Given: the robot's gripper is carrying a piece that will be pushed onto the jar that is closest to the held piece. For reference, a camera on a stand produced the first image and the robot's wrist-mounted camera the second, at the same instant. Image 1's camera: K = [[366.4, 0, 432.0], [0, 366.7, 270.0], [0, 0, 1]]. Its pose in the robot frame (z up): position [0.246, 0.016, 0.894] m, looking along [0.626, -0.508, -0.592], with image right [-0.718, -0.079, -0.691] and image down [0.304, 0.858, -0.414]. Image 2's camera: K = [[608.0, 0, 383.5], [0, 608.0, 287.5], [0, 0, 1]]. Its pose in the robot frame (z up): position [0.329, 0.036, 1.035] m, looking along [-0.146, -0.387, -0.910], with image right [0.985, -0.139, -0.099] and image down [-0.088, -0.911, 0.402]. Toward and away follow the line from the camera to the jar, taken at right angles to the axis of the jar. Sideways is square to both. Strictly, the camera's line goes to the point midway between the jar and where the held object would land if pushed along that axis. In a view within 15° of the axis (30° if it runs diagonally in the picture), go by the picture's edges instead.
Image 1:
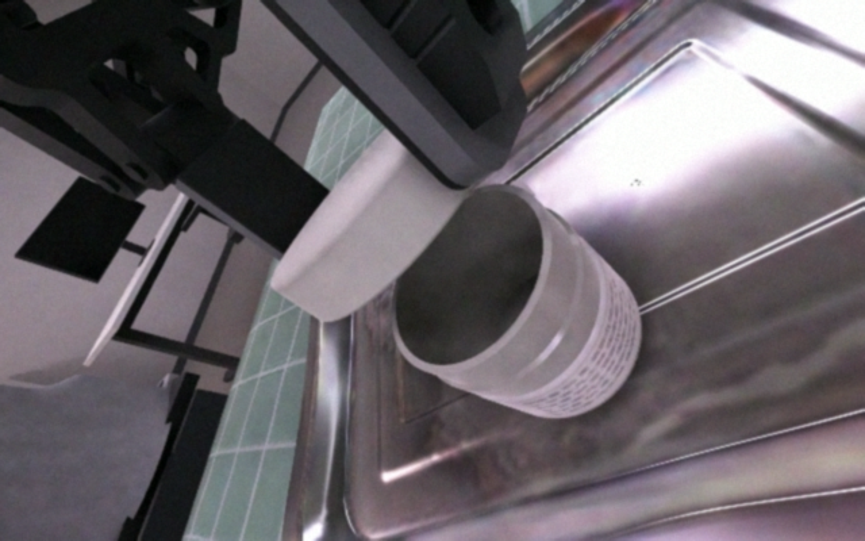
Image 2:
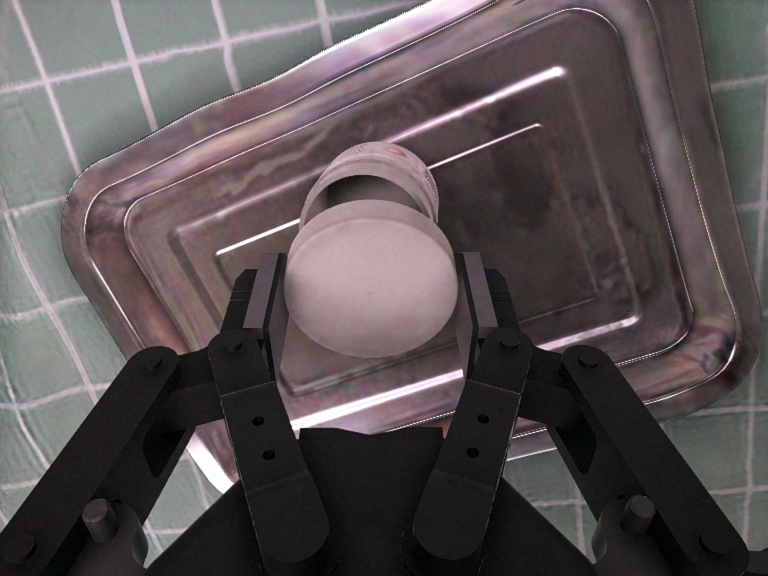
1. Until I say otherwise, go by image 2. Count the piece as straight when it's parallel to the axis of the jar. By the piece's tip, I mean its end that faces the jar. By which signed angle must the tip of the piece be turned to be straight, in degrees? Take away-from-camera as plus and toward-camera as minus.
+11°
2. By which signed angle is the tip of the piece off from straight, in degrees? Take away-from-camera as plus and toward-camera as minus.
-11°
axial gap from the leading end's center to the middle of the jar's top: 17 mm
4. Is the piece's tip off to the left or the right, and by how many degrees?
The left, 10°
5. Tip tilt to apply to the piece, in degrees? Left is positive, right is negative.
-10°
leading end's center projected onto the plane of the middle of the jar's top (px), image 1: [449, 251]
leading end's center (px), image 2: [371, 273]
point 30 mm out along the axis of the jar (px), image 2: [352, 269]
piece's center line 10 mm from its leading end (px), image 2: [371, 292]
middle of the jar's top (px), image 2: [365, 236]
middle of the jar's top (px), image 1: [458, 271]
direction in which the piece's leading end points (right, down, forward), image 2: [-0.01, -0.60, 0.80]
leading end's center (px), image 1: [396, 215]
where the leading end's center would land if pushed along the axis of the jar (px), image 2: [377, 254]
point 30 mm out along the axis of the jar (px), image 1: [348, 202]
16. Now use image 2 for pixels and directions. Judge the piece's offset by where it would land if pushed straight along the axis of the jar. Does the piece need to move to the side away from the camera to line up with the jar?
No
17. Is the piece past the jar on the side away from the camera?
Yes
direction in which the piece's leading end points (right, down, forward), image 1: [0.70, 0.59, 0.40]
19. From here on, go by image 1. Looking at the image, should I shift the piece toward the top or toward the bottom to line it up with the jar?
Shift it toward the bottom of the image.
